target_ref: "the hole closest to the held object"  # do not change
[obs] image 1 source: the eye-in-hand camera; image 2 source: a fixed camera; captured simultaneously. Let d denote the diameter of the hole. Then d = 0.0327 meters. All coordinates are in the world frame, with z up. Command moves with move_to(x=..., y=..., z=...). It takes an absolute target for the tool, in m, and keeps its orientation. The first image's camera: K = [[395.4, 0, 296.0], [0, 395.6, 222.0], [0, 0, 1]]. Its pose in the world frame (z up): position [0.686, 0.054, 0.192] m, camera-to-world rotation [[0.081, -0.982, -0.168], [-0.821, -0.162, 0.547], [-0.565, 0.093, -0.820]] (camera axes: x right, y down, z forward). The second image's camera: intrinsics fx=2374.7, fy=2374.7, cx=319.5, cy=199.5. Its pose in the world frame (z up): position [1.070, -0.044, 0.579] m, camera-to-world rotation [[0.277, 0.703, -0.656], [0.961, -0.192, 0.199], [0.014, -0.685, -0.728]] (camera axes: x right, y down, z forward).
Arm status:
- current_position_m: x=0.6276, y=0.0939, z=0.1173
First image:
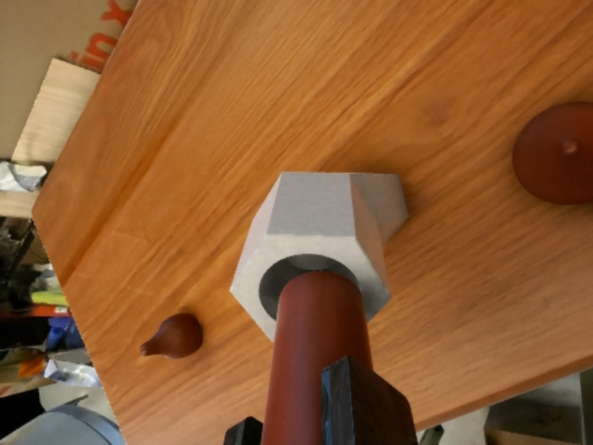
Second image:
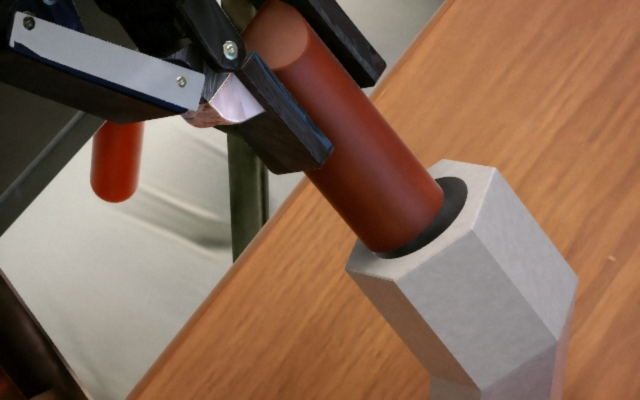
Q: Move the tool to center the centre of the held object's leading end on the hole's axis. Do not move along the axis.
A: move_to(x=0.6297, y=0.0968, z=0.1201)
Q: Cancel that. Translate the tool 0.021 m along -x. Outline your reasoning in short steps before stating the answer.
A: Now at x=0.6276, y=0.0939, z=0.1173
Move by x=-0.0210, y=0.0000, z=0.0000
x: 0.6276 - 0.0210 = 0.6066
y: 0.0939 + 0.0000 = 0.0939
z: 0.1173 + 0.0000 = 0.1173
Answer: move_to(x=0.6066, y=0.0939, z=0.1173)
